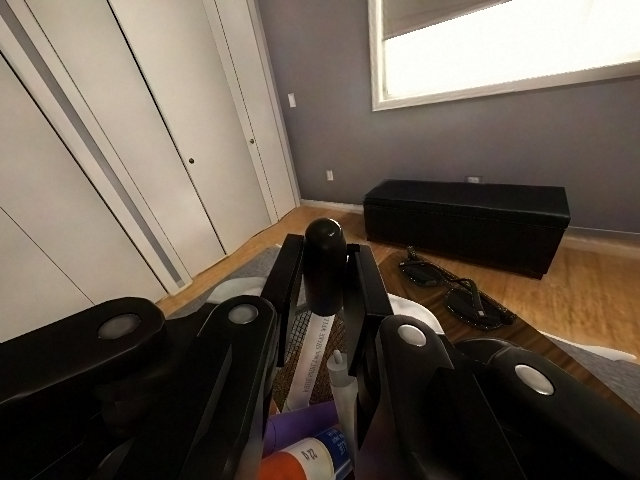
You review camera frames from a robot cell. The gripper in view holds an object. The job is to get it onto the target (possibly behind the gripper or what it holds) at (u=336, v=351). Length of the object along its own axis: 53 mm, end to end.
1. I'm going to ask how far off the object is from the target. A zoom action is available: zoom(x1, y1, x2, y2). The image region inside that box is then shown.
zoom(240, 220, 390, 370)
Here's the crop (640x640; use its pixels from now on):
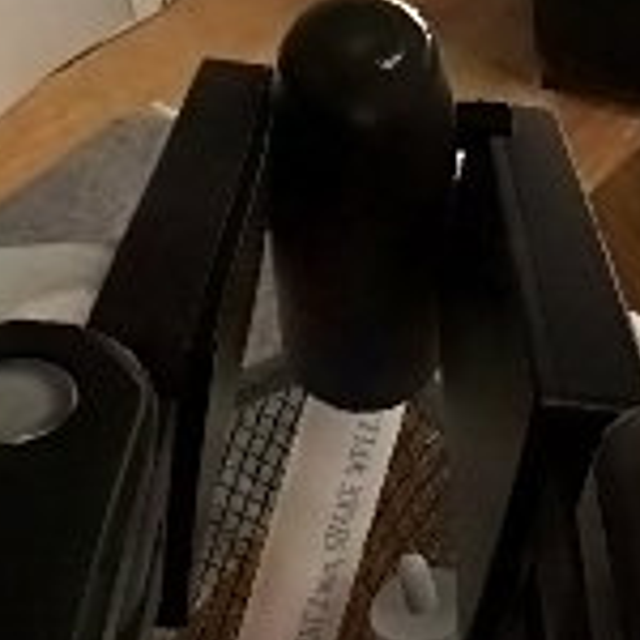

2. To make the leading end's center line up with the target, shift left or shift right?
Left

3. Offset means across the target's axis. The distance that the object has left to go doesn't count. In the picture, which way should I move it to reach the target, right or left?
left

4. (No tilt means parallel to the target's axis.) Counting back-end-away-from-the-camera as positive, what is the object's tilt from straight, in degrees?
-24 degrees

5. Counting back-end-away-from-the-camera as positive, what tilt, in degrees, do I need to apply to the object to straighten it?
24 degrees

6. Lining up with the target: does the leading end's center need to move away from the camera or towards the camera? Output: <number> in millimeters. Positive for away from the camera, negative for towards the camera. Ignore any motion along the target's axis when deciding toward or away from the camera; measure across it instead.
-1.6

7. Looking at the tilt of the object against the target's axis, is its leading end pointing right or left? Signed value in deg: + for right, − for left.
-6
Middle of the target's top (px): [410, 562]
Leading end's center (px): [362, 333]
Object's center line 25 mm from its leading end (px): [362, 223]
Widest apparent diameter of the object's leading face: 164 px
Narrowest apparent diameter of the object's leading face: 154 px

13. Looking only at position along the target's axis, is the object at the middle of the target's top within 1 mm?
No
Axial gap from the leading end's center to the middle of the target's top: 39.4 mm
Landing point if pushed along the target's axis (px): [423, 547]
